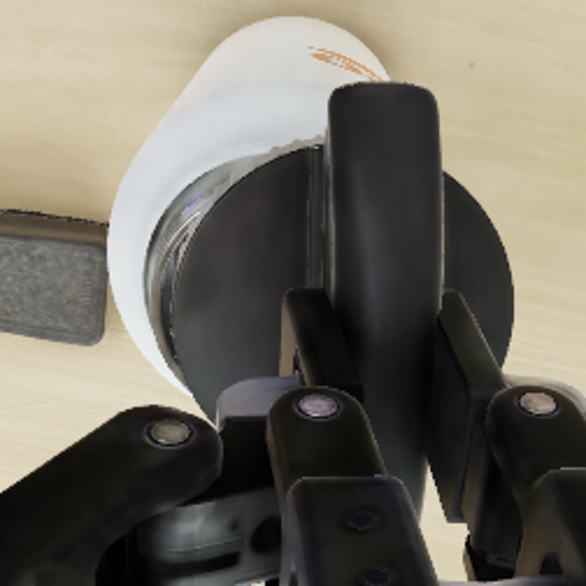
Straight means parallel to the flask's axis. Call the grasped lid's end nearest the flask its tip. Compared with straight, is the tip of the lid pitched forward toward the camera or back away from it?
The tip is pitched back away from the camera.

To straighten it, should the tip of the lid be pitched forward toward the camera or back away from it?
The tip should be pitched forward toward the camera.

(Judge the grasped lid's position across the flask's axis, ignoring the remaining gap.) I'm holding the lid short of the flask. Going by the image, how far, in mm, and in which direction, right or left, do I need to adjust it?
11.9 mm, left

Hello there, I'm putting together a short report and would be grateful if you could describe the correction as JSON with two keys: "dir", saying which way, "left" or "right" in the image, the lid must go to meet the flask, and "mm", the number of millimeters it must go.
{"dir": "left", "mm": 11.9}

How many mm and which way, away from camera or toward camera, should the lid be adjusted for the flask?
5.9 mm away from the camera.

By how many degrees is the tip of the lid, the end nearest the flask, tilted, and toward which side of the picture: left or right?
5° to the left
